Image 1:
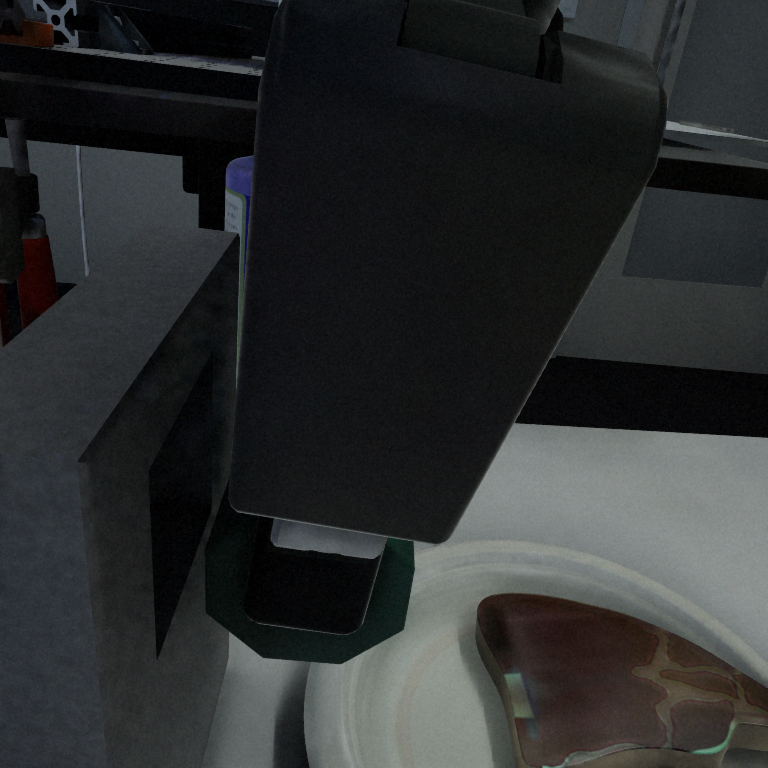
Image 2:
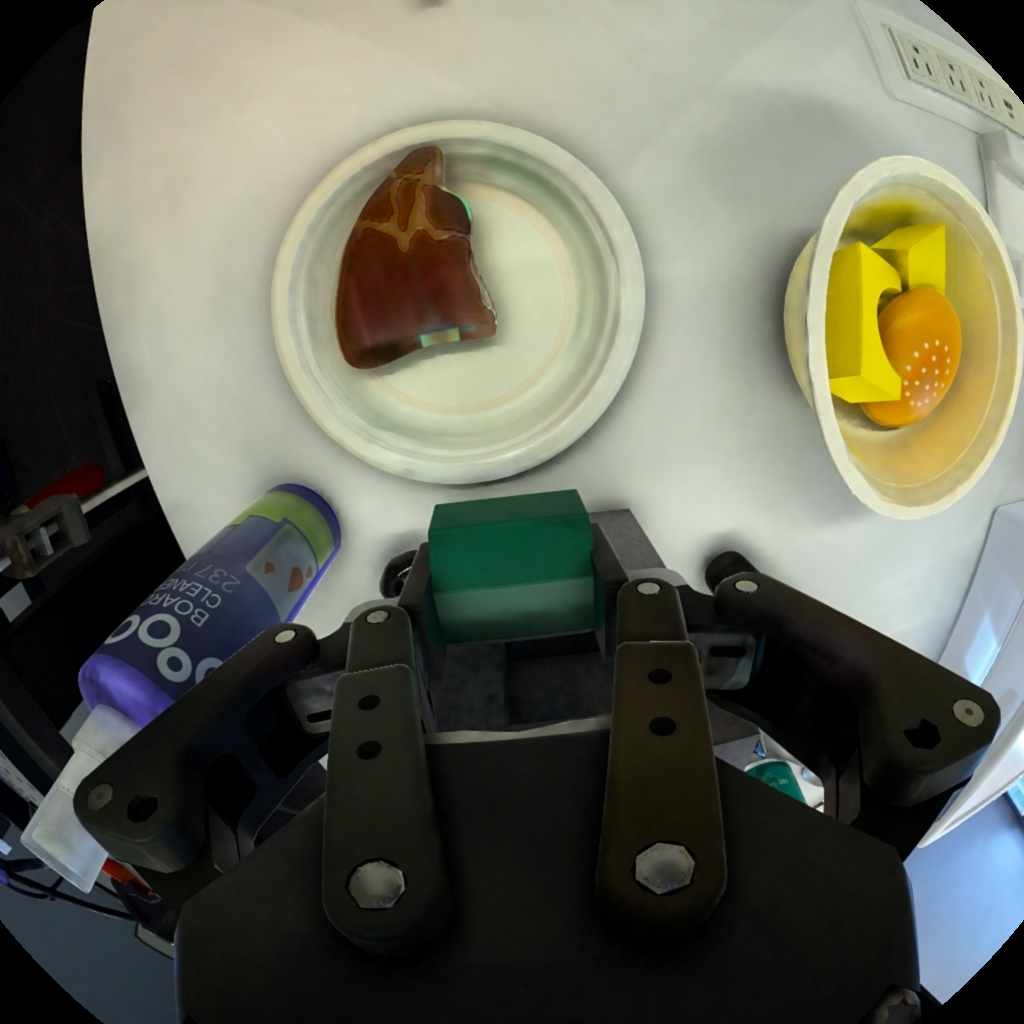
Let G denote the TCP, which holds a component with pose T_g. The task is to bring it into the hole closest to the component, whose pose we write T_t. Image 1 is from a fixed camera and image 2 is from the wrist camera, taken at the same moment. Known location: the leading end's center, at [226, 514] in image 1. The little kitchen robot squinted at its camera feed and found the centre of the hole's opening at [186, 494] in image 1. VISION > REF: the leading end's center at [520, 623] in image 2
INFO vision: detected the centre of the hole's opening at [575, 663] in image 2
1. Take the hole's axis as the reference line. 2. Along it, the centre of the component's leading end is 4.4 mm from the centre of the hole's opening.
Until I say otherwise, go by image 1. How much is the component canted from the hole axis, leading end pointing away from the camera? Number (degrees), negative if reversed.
+0.4
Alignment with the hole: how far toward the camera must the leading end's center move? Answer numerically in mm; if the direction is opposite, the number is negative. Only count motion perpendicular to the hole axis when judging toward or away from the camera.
+21.0
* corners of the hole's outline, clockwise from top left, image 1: [213, 349], [211, 509], [156, 662], [148, 471]
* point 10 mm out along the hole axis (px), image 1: [242, 500]
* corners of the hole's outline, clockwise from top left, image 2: [502, 628], [629, 613], [665, 703], [504, 725]
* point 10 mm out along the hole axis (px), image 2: [575, 637]
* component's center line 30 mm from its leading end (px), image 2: [509, 536]
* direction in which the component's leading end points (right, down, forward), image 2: [0.10, 0.90, 0.42]
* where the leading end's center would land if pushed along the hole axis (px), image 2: [521, 634]
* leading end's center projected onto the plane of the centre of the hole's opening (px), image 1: [205, 512]
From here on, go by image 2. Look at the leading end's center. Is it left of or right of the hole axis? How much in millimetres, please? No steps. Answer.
left, 15.1 mm
